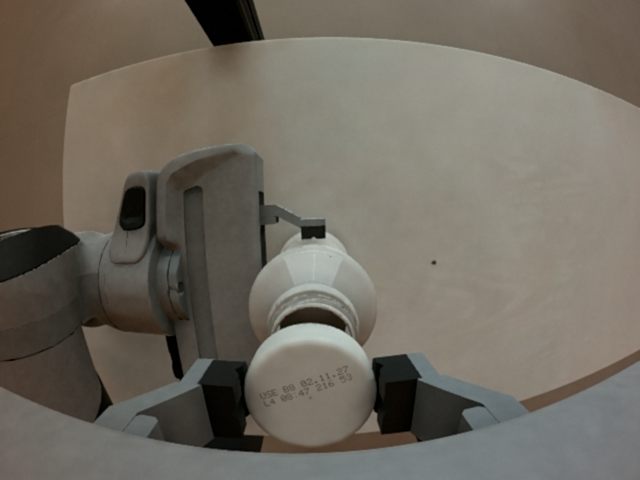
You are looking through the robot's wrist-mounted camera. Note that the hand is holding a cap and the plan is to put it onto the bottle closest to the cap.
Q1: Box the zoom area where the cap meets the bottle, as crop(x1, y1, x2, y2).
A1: crop(250, 270, 440, 460)
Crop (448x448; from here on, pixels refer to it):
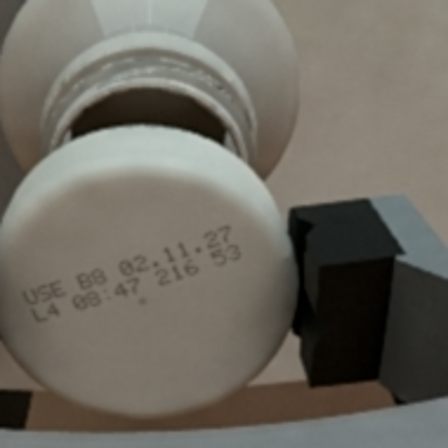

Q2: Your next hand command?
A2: Tilt the cap's rear end 5.8 deg away from the viewer, pivoting on its leading end. Shift the cap 0.19 cm toward the viewer. Then push it straight on.
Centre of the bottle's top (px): (147, 175)
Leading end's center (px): (142, 258)
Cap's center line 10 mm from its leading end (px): (142, 293)
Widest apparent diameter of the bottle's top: 202 px
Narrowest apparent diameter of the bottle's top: 178 px
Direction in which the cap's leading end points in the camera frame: [-0.02, 0.00, 1.00]
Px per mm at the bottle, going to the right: 6.1
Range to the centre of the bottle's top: 11.9 cm
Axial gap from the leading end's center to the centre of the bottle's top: 2.33 cm
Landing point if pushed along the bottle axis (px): (144, 185)
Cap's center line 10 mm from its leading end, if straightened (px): (142, 300)
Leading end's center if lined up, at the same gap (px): (147, 247)
